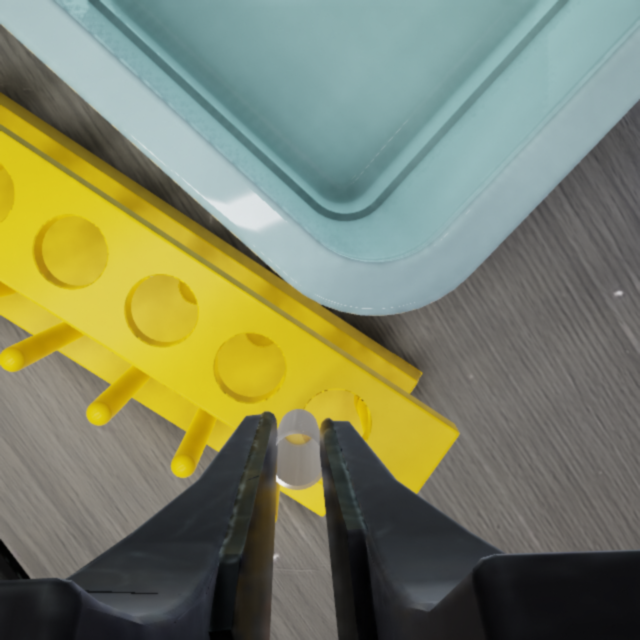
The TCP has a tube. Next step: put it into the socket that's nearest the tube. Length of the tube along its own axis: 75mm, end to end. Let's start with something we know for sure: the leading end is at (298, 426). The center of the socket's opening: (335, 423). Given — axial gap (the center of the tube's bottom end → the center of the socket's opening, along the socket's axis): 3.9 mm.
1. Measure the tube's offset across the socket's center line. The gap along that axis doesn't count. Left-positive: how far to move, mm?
-11.5 mm
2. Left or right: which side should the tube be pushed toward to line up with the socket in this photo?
right
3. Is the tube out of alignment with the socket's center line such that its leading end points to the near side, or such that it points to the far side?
Far side
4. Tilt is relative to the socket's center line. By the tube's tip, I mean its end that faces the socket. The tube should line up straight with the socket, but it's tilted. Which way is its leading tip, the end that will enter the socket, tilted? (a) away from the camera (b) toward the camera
a
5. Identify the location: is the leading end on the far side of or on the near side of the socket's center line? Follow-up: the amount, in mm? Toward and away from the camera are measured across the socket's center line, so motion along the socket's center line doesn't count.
1.2 mm to the near side
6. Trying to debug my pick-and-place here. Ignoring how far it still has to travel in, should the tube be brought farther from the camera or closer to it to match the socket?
Farther
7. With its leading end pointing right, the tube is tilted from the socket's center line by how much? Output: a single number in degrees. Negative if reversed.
-1
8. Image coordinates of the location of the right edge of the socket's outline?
(370, 420)
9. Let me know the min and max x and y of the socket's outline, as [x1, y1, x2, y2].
[301, 389, 370, 457]
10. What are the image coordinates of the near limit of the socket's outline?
(333, 389)
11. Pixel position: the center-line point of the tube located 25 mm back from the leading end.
(298, 434)
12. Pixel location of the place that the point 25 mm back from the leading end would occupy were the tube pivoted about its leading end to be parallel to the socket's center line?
(298, 453)
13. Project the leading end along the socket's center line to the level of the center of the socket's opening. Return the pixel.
(298, 422)
